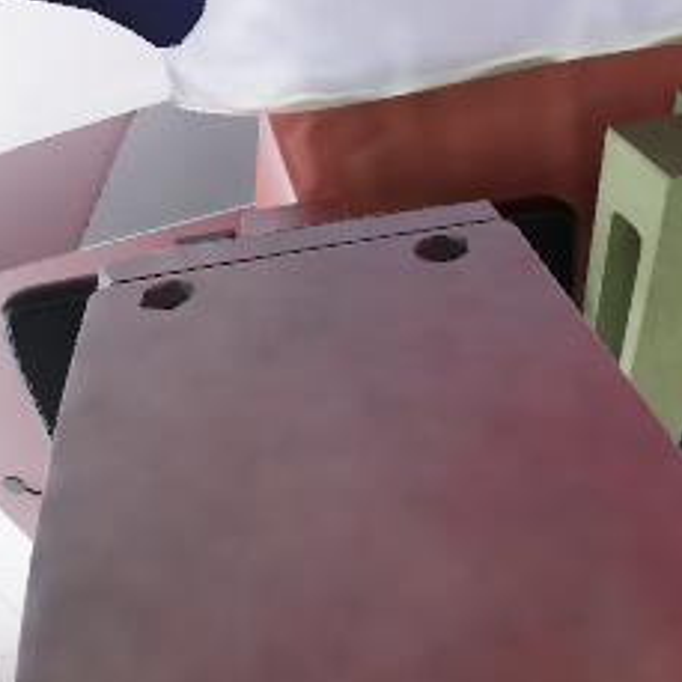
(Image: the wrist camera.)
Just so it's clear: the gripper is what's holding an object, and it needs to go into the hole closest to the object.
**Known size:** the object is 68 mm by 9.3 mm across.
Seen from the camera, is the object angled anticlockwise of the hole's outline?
Yes
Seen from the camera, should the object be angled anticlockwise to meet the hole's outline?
No
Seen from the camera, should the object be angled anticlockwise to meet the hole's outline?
No
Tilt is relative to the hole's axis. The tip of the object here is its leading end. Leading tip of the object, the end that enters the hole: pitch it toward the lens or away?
Away
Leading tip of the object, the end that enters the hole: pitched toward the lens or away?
Toward the lens
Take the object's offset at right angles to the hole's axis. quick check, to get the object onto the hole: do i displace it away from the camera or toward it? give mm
toward the camera, 7.3 mm
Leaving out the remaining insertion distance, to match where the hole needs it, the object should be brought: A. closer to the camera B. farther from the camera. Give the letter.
A
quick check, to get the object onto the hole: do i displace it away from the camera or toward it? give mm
toward the camera, 7.3 mm
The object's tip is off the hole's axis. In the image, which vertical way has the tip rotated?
Down
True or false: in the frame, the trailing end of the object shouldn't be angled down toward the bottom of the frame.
False
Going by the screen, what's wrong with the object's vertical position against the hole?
It's high
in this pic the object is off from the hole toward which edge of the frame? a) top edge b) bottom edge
a
